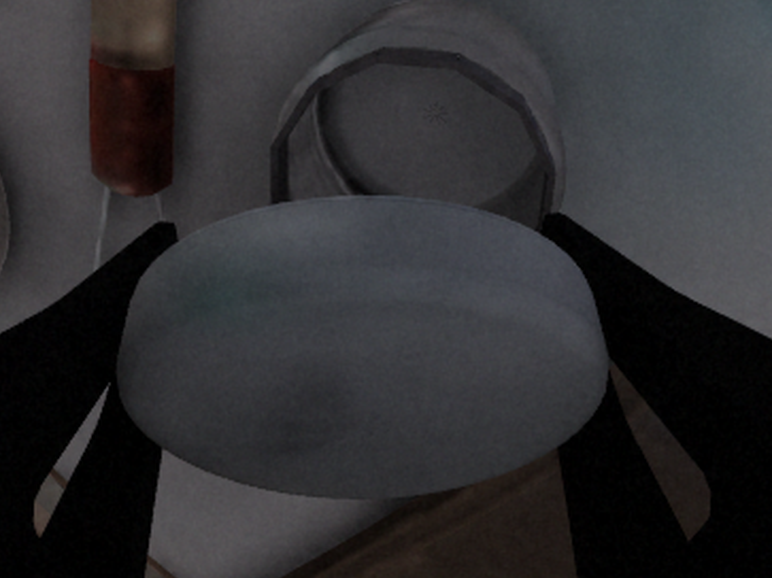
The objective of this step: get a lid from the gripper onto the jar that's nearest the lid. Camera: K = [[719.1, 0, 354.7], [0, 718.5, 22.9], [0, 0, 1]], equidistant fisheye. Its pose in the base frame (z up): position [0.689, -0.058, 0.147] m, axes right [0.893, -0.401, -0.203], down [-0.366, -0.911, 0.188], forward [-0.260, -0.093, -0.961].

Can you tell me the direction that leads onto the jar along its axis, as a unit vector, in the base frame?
[0.00, 0.00, -1.00]
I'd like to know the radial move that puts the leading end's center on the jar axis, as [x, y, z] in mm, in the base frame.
[0.7, 2.3, 0.0]
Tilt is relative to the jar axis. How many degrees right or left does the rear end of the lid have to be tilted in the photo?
16.3° left.
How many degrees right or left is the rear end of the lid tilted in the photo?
16.3° right.
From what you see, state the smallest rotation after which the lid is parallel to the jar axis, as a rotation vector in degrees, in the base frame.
[-24, -2, 0]
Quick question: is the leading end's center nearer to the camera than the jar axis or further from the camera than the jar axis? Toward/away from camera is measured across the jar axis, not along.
further
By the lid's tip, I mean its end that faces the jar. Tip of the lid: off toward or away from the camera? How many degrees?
Toward, 18.6°
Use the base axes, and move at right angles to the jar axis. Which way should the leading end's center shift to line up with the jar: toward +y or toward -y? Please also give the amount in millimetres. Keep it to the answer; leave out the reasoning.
+y, 2 mm
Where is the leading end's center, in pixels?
(362, 351)
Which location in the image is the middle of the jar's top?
(407, 197)
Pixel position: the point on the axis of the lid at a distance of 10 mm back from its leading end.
(363, 418)
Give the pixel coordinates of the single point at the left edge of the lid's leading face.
(129, 322)
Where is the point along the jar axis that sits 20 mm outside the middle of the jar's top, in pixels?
(390, 248)
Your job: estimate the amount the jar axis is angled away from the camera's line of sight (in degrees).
25.8 degrees
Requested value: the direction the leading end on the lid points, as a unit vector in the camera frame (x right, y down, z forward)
[-0.01, -0.54, 0.84]
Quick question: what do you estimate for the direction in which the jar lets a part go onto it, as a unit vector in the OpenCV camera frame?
[0.20, -0.19, 0.96]
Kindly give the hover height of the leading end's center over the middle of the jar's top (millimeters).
45 mm
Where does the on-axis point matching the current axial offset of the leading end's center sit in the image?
(359, 337)
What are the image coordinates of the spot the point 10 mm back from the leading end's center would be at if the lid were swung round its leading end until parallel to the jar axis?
(345, 399)
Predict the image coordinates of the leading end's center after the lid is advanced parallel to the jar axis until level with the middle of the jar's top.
(409, 209)
